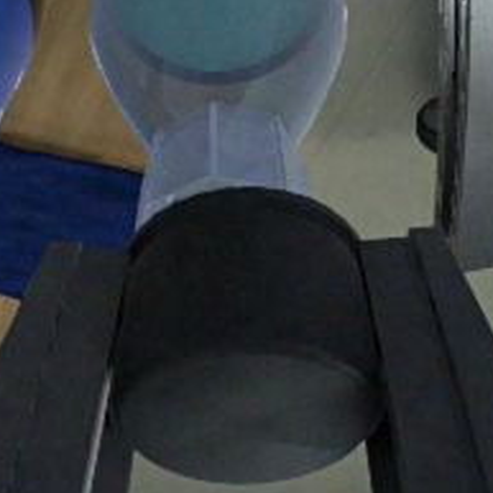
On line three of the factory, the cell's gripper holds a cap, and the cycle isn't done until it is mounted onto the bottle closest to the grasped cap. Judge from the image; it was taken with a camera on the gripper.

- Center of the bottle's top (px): (224, 250)
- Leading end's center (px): (244, 285)
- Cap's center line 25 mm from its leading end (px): (248, 424)
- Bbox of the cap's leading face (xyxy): [119, 187, 369, 360]
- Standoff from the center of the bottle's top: 0.0100 m
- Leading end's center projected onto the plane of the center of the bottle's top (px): (241, 241)
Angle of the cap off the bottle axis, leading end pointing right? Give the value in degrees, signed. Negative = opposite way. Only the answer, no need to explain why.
1
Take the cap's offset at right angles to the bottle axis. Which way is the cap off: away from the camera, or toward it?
toward
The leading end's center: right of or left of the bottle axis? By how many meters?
Right, 0.0029 m
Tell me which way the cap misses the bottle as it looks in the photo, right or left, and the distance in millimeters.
Right, 2.9 millimeters
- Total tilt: 1°
